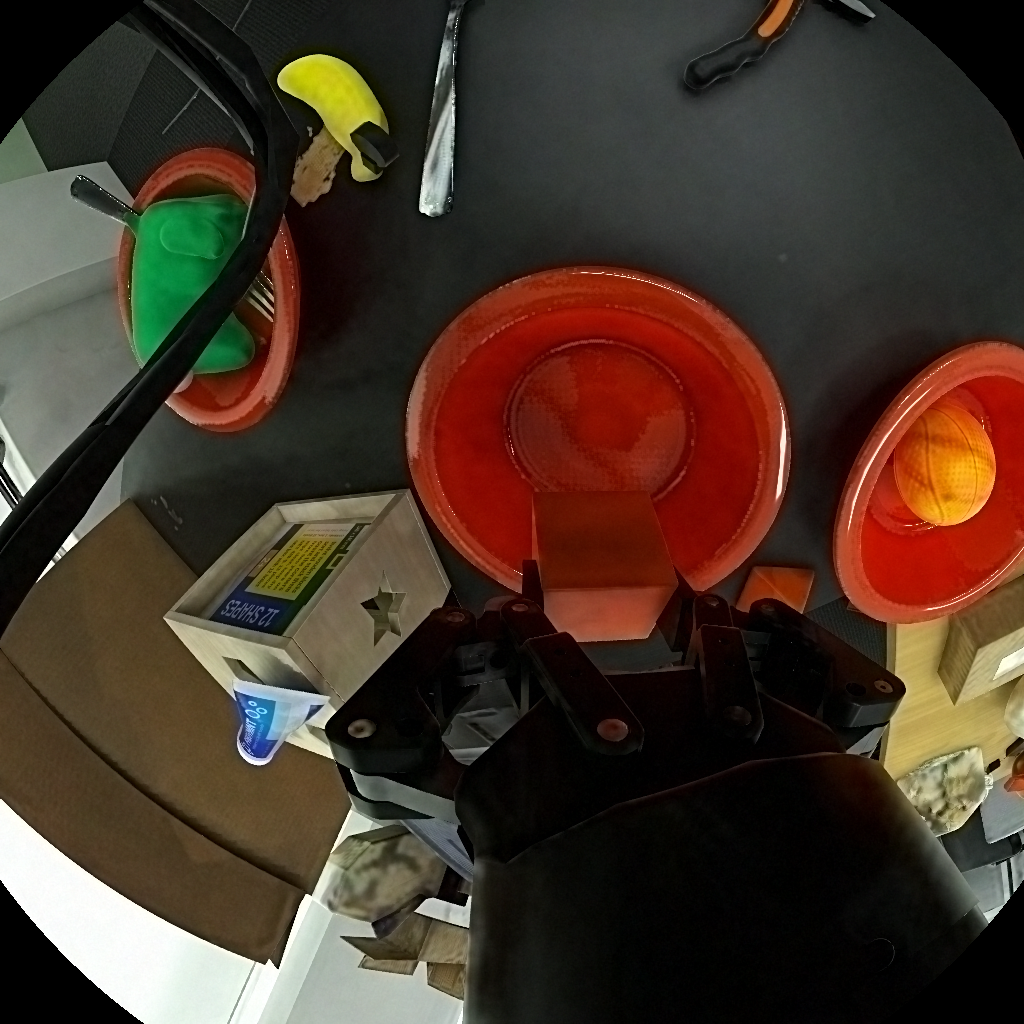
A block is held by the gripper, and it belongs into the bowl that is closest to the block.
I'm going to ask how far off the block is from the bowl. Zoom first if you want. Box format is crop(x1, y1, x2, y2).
crop(290, 150, 860, 720)
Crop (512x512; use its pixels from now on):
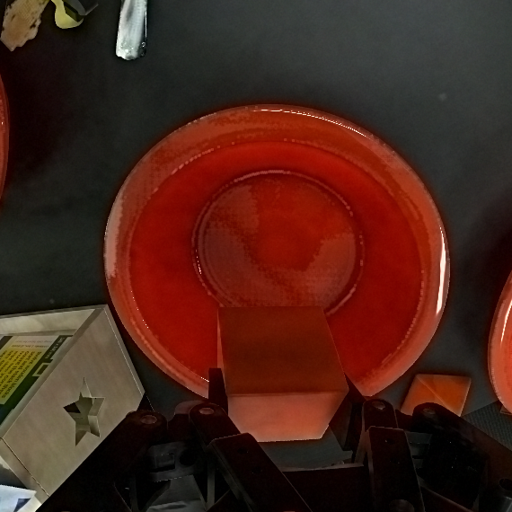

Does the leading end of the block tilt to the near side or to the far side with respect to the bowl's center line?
Near side

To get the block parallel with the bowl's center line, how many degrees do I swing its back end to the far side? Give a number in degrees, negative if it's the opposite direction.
-15

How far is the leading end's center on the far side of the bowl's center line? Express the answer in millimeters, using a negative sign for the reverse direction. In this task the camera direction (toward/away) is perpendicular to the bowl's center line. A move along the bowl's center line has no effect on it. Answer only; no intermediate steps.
+15.3

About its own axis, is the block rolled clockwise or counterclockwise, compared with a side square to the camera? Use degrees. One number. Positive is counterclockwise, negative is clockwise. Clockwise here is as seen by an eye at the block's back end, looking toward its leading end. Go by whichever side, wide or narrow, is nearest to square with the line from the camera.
-10

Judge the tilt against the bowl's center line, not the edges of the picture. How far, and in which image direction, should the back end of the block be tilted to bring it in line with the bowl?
14° to the left

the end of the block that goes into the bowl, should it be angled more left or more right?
right

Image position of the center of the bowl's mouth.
(268, 295)

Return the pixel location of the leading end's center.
(265, 337)

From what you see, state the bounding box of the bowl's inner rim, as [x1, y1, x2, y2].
[126, 140, 422, 402]

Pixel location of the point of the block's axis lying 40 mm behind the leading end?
(273, 412)

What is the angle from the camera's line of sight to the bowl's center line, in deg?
31°

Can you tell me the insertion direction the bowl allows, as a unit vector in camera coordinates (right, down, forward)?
[0.25, -0.57, 0.78]

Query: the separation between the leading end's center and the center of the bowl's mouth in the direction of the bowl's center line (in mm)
13.2 mm

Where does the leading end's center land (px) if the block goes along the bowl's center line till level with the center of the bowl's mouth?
(268, 321)

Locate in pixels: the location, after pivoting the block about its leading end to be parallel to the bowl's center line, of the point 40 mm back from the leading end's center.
(254, 396)

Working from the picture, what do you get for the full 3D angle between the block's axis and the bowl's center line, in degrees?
20°
